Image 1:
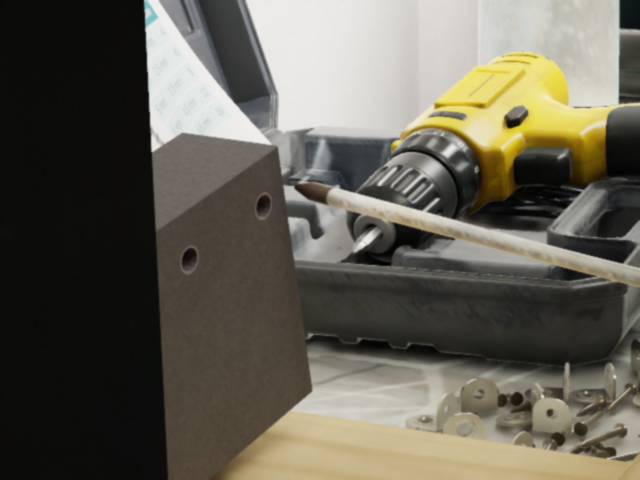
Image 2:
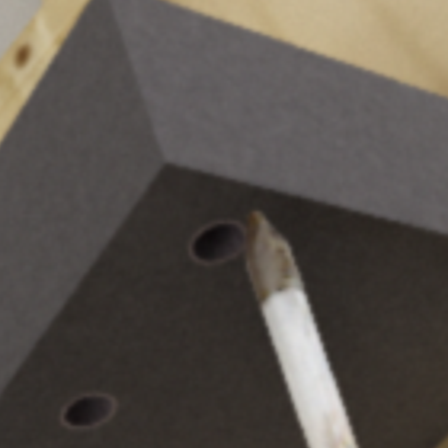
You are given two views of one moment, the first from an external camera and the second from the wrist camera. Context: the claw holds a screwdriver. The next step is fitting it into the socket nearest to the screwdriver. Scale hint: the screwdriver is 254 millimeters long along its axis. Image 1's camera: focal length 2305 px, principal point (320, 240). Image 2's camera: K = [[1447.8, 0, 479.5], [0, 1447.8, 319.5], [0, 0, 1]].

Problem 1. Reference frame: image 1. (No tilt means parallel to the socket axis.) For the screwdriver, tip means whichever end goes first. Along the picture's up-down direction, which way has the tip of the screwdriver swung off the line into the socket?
Upward

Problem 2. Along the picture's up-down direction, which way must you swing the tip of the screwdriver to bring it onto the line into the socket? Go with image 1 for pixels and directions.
Downward

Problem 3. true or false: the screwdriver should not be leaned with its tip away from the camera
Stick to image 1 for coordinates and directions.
true

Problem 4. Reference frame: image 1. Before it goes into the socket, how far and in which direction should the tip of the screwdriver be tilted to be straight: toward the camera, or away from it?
2° toward the camera

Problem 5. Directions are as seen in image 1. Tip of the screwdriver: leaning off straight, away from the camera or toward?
Away

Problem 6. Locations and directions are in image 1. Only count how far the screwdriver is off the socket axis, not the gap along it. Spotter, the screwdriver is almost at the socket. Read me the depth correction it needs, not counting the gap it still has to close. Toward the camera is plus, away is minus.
+7.3 mm

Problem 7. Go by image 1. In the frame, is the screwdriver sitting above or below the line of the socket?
Above

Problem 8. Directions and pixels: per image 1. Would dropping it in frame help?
Yes
